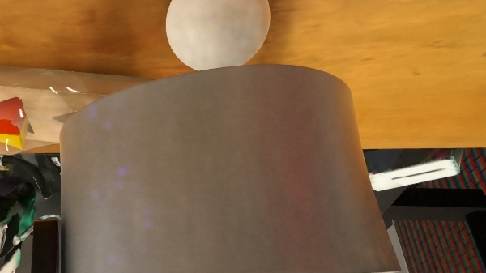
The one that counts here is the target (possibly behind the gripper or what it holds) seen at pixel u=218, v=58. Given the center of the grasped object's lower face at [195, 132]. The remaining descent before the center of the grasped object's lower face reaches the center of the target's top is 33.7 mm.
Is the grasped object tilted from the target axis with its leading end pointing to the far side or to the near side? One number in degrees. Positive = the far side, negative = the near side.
-15

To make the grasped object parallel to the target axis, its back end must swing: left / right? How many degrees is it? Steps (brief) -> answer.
Leading end at [195, 132]
30 mm back along its center line: [208, 221]
If it were straight, that would be at [196, 215]
The difference has a component of 11.3 px right
At about 3.36 px/mm, that's 11.3 / 3.36 = 3.4 mm
Its back end leans asin(3.4 / 30) = 7° that way, so its leading end points left
Final answer: left, 7 degrees
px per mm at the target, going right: 2.8
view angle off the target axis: 46 degrees
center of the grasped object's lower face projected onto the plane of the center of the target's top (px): [194, 59]
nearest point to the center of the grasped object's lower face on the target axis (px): [222, 132]
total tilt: 16 degrees
